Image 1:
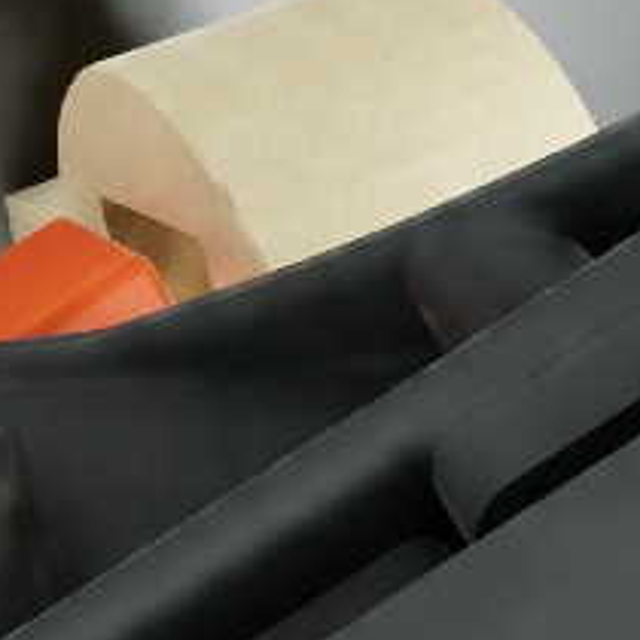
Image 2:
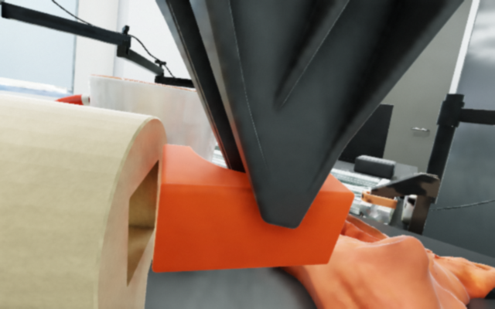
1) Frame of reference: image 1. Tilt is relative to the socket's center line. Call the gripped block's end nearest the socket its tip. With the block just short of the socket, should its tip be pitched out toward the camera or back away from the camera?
Back away from the camera

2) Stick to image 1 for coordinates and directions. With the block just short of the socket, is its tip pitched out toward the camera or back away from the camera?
Out toward the camera

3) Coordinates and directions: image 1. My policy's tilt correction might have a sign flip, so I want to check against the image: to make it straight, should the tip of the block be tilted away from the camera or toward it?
The tip should be tilted away from the camera.

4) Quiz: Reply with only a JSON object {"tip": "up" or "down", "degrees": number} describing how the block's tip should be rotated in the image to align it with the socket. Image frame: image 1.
{"tip": "down", "degrees": 11.0}

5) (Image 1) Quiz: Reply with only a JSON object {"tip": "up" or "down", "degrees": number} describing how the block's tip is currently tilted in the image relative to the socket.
{"tip": "up", "degrees": 11.0}

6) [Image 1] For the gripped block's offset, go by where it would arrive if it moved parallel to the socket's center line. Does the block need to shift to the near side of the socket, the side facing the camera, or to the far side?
far

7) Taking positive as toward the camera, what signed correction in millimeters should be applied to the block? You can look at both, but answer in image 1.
-8.9 mm
